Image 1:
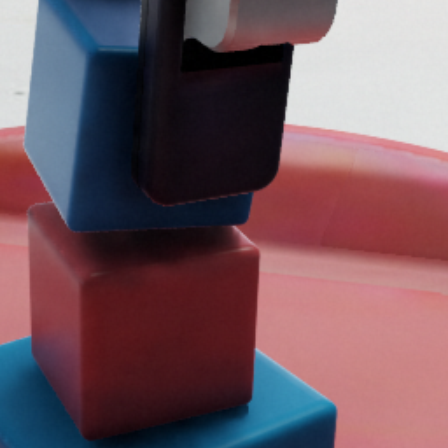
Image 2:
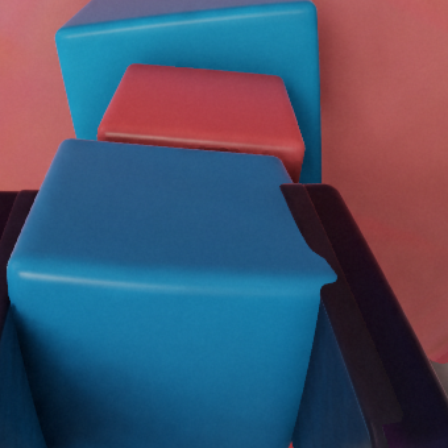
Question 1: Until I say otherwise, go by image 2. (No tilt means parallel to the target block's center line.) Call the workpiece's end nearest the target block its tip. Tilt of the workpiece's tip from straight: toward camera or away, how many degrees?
Away, 5°

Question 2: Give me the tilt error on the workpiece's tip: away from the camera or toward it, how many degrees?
Away from the camera, 5°

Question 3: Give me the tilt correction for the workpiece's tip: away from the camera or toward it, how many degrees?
Toward the camera, 5°

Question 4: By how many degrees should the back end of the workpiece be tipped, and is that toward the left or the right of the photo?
5°, toward the left.

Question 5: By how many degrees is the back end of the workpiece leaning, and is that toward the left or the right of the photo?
5°, toward the right.

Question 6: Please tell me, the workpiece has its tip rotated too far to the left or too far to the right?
Too far to the left.

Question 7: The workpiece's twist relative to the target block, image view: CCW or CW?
CW

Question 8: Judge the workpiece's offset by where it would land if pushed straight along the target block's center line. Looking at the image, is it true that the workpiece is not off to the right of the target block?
Yes

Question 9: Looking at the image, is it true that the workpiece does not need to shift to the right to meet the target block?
No

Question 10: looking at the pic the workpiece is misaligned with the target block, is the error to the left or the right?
to the left
